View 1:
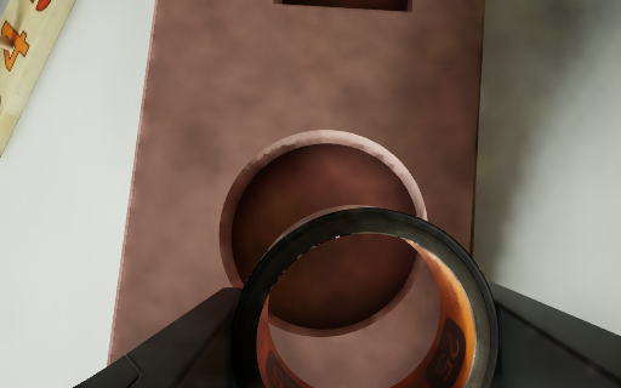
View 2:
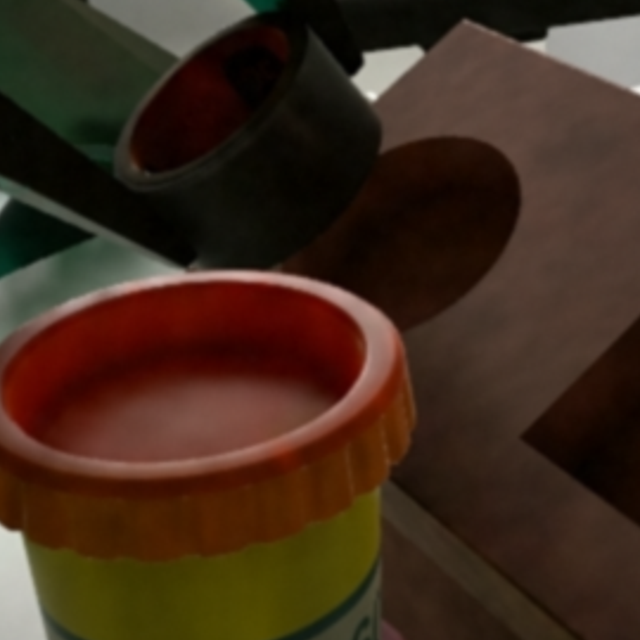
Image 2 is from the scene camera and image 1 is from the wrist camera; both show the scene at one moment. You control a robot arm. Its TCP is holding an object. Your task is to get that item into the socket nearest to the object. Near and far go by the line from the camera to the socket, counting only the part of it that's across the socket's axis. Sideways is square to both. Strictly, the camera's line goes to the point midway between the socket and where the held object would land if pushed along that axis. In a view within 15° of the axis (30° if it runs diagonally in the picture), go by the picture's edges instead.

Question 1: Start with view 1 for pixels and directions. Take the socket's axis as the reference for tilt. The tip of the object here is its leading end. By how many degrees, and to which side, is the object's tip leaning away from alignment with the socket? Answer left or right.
4 degrees, left

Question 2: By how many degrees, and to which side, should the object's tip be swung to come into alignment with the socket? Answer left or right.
4 degrees, right

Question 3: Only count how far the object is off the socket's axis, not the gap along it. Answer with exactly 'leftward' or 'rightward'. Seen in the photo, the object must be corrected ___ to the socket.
leftward

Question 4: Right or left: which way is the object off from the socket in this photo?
It's off to the right.

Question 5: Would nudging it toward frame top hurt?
No

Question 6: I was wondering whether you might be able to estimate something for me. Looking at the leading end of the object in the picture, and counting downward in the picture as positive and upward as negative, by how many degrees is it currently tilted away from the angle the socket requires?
-7°

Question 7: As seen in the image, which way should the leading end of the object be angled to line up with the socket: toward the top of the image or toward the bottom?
bottom

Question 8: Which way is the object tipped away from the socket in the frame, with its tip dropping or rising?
rising
